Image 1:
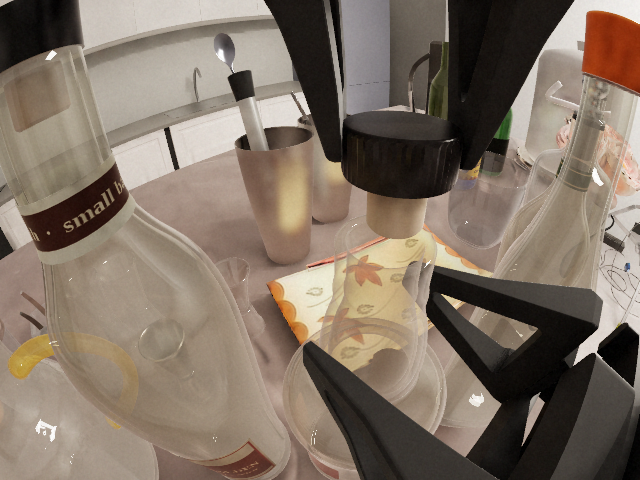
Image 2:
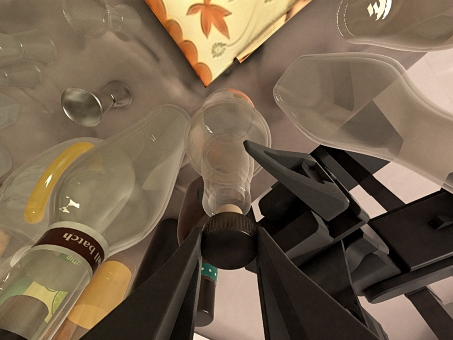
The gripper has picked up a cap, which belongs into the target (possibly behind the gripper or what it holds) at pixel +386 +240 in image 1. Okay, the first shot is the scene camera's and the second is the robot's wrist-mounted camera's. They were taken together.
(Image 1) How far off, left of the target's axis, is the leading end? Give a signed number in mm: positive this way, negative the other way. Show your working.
Leading end at [394, 223], target at [386, 240]
Gap along the axis ≈ 6.9 mm
Pushed straight in, it lands at [392, 244]
Its miss has a component of 6.2 px right
Scale that way ≈ 3.51 px/mm
Offset = 6.2 / 3.51 = 1.8 mm
So: -1.8

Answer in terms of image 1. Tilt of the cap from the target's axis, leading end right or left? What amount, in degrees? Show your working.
Leading end at [394, 223]
20 mm back along its center line: [400, 152]
If it were straight, that would be at [401, 152]
The difference has a component of 0.4 px left
At about 4.26 px/mm, that's 0.4 / 4.26 = 0.1 mm
Its tail end leans asin(0.1 / 20) = 0° that way
So: 0 degrees

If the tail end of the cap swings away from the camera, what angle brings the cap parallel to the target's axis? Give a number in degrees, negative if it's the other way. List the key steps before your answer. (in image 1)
Leading end at [394, 223]
20 mm back along its center line: [400, 152]
If it were straight, that would be at [401, 152]
The difference has a component of 0.3 px away from the camera
At about 1.46 px/mm, that's 0.3 / 1.46 = 0.2 mm
Its tail end leans asin(0.2 / 20) = 1° that way, so its leading end points towards the camera
So: -1

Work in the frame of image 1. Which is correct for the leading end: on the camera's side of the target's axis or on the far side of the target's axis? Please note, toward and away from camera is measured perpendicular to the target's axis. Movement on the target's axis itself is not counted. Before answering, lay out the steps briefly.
Image 1: leading end at [394, 223], target at [386, 240]
Image 2: leading end at [229, 213], target at [226, 204]
Let g be the gap along the axis, d the offset away from image 1's camera, and s the offset to the right in image 1
s ≈ 1.8 mm
In image 1 it looks 4.6 mm out along the axis: 0.8 g + 0.6 d - 0.01 s = 4.6
In image 2 it looks 5.6 mm out along the axis: 0.61 g - 0.79 d + 0.08 s = 5.6
Solving: g = 6.9 mm, d = -1.6 mm
So: Camera's side
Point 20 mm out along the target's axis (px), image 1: [392, 176]
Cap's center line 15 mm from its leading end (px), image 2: [229, 232]
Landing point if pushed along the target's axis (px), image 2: [229, 206]

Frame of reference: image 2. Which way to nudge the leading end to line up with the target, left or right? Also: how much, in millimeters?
1.6 mm left

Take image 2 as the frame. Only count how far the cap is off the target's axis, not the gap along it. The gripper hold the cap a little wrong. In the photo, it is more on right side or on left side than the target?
Right side
